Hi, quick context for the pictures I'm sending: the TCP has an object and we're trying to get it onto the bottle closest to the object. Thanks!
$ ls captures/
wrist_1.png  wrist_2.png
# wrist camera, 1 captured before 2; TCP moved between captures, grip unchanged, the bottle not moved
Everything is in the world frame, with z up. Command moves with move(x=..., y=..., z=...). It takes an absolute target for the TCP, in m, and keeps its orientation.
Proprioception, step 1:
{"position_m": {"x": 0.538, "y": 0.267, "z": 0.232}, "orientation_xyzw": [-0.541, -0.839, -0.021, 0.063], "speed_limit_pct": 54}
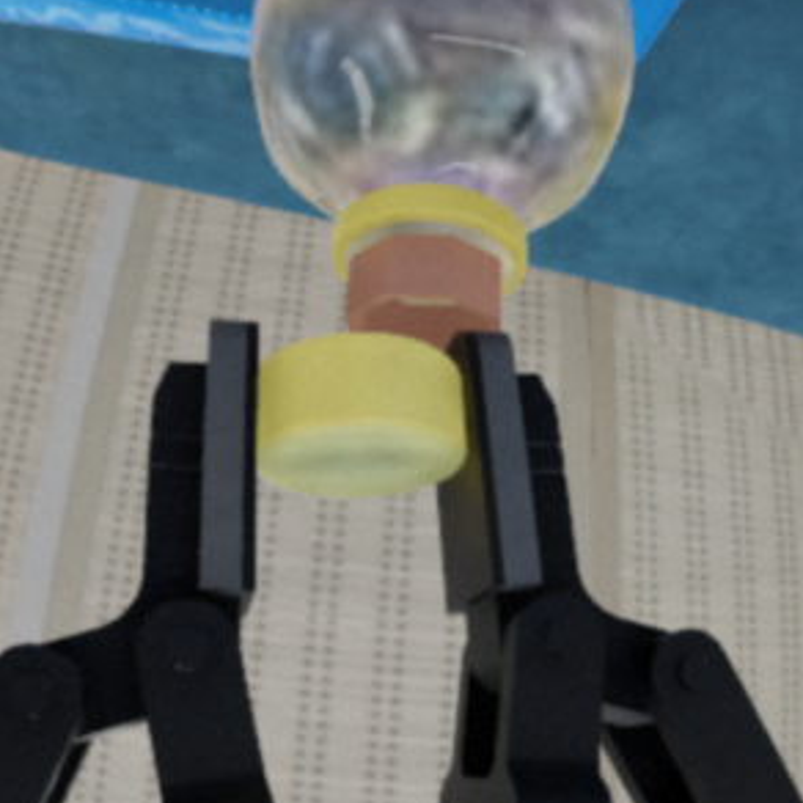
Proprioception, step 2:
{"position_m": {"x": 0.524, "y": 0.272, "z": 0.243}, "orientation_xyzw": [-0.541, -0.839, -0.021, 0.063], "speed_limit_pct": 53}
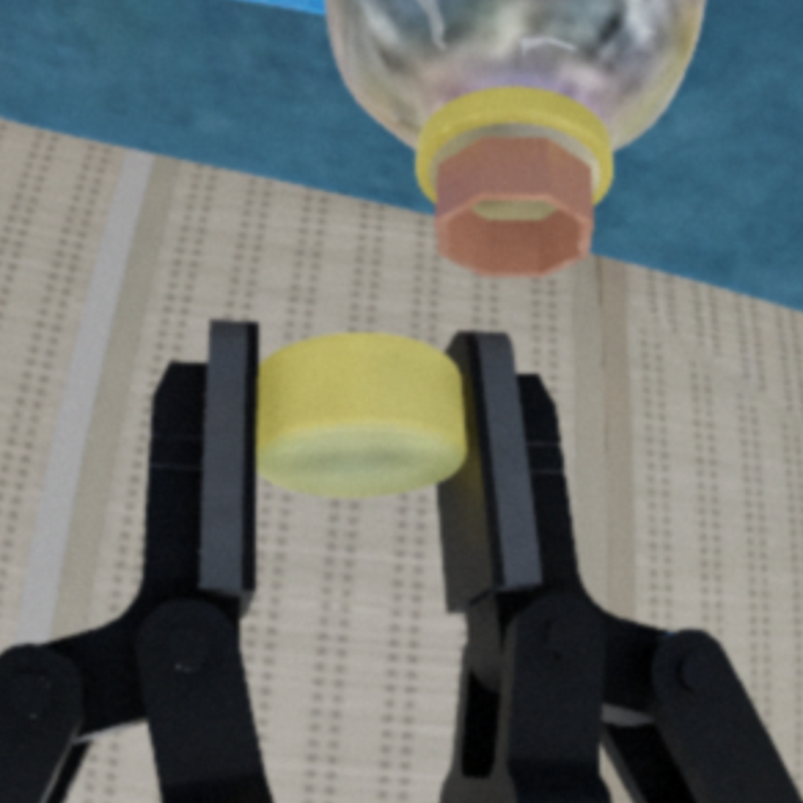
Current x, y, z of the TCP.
{"x": 0.524, "y": 0.272, "z": 0.243}

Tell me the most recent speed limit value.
53%

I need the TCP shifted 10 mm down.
move(x=0.524, y=0.272, z=0.233)
